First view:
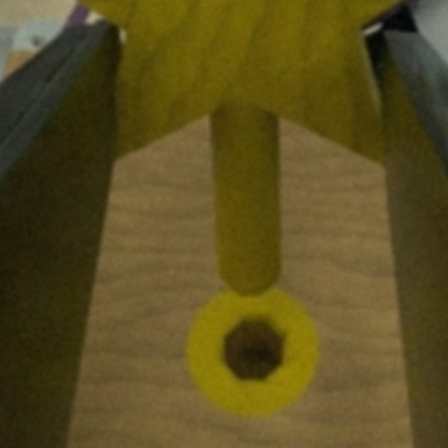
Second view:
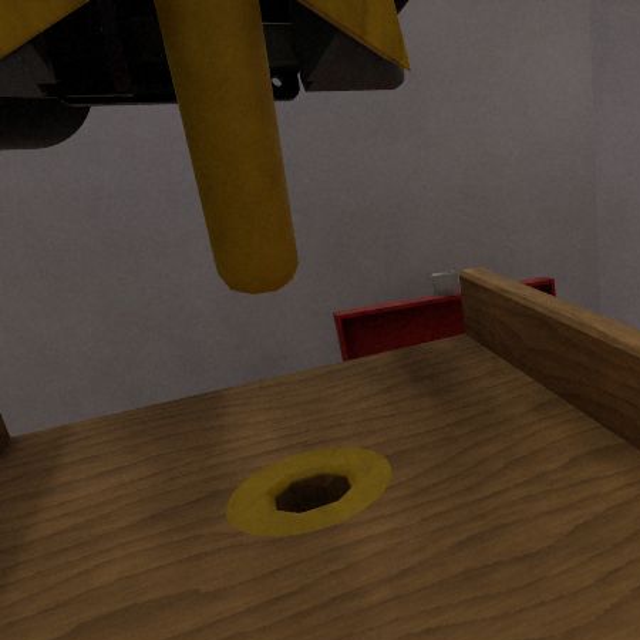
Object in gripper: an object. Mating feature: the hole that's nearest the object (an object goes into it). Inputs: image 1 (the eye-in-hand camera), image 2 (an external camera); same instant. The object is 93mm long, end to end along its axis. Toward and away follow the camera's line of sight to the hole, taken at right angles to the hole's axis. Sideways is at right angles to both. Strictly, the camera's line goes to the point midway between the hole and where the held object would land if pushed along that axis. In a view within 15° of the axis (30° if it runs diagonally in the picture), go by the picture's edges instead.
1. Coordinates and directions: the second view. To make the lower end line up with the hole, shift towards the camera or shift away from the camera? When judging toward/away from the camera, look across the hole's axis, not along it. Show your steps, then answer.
The second view: lower end at [260, 281], hole at [312, 486]
The first view: lower end at [250, 277], hole at [252, 347]
Let g be the gap along the axis, d the offset away from the second view's camera, and s the offset to the right in the second view
s ≈ -0.6 mm
In the second view it looks 29.2 mm out along the axis: 0.87 g + 0.49 d = 29.2
In the first view it looks 10.2 mm out along the axis: 0.4 g - 0.91 d + 0.14 s = 10.2
Solving: g = 32.0 mm, d = 2.8 mm
=> towards
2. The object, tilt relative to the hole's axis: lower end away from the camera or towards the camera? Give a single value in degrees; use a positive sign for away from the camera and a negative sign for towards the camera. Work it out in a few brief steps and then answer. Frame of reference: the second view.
If it were straight, the object would be seen about 79° from end-on
It's seen about 64° from end-on
Its tail end leans 79 - 64 = 15° towards the camera, so its lower end points away from the camera
=> 15
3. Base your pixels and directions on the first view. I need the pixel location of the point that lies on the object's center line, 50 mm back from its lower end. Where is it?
[241, 20]
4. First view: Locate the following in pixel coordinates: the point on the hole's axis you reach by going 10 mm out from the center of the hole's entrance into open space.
[251, 322]
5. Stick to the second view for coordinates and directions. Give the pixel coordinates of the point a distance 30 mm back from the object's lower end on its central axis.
[215, 44]
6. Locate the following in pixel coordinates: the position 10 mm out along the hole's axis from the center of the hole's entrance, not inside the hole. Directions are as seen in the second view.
[298, 428]
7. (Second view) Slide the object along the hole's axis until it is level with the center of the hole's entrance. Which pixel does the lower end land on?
[305, 479]
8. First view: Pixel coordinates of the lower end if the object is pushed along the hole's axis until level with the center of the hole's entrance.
[254, 362]
